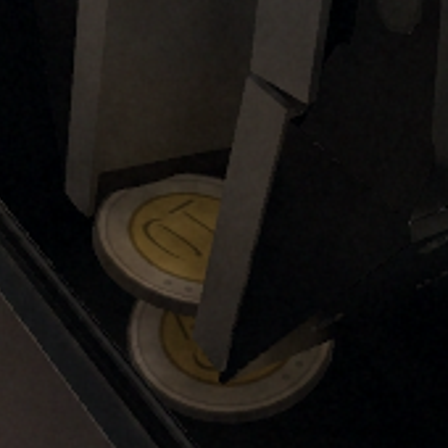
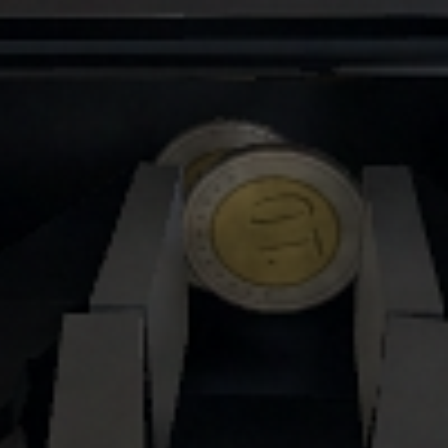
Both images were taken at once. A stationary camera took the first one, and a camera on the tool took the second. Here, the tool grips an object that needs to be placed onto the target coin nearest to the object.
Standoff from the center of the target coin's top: 9.5 mm
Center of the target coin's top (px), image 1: (228, 327)
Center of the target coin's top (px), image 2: (229, 209)
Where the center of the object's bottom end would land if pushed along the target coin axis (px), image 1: (200, 292)
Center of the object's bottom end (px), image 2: (275, 227)
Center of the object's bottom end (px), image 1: (196, 247)
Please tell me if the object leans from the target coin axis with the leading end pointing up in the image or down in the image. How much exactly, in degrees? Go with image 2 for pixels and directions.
Up, 18°
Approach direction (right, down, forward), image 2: [0.07, -0.23, 0.97]
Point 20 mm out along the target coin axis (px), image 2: (218, 242)
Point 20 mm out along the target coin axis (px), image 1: (222, 227)
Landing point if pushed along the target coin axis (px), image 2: (276, 212)
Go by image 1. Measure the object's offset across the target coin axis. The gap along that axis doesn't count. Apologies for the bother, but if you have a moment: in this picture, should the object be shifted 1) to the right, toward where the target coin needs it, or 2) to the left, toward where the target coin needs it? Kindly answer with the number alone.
1
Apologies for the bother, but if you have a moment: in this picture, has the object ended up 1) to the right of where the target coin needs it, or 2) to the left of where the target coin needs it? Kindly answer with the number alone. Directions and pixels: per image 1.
2
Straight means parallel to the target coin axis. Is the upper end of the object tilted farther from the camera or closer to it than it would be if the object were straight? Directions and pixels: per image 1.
farther
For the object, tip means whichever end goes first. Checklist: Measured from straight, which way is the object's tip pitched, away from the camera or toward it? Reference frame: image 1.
The tip is pitched 10° toward the camera.
